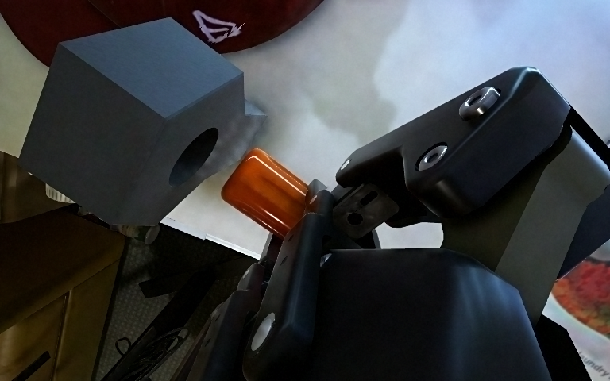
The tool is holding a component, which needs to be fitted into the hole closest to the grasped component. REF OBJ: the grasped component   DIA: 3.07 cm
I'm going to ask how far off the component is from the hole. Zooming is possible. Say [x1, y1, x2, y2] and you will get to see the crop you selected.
[140, 90, 340, 290]
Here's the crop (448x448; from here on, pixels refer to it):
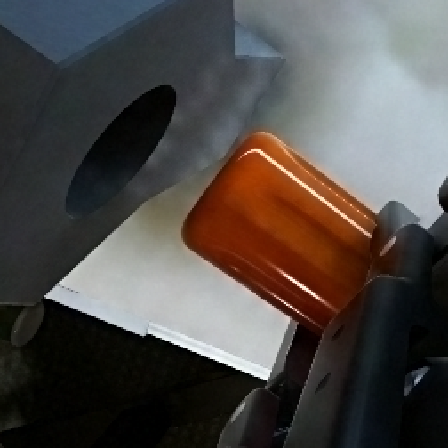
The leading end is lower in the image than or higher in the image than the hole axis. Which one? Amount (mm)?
higher, 6.2 mm
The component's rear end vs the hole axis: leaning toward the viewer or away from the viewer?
away
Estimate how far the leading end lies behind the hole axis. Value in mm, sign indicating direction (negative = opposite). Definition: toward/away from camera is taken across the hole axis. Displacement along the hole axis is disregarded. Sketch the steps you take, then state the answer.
Leading end at (215, 179), hole at (124, 152)
Gap along the axis ≈ 15.9 mm
Pushed straight in, it lands at (154, 136)
Its miss has a component of 13.4 px away from the viewer
Scale that way ≈ 1.47 px/mm
Offset = 13.4 / 1.47 = 9.1 mm
Answer: 9.1
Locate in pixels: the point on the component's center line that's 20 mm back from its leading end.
(289, 233)
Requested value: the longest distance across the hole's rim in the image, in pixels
166 px
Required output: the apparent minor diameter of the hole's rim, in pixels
52 px
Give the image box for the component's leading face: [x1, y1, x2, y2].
[175, 128, 254, 232]
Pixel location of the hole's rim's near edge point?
(98, 137)
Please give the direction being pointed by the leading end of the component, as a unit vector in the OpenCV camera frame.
[-0.78, -0.59, -0.21]
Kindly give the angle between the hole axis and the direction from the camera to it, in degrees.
73°
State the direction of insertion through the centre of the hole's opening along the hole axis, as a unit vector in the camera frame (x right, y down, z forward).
[-0.81, -0.58, -0.09]
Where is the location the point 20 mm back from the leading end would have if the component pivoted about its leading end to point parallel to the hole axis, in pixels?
(290, 233)
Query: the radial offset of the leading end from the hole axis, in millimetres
11.0 mm
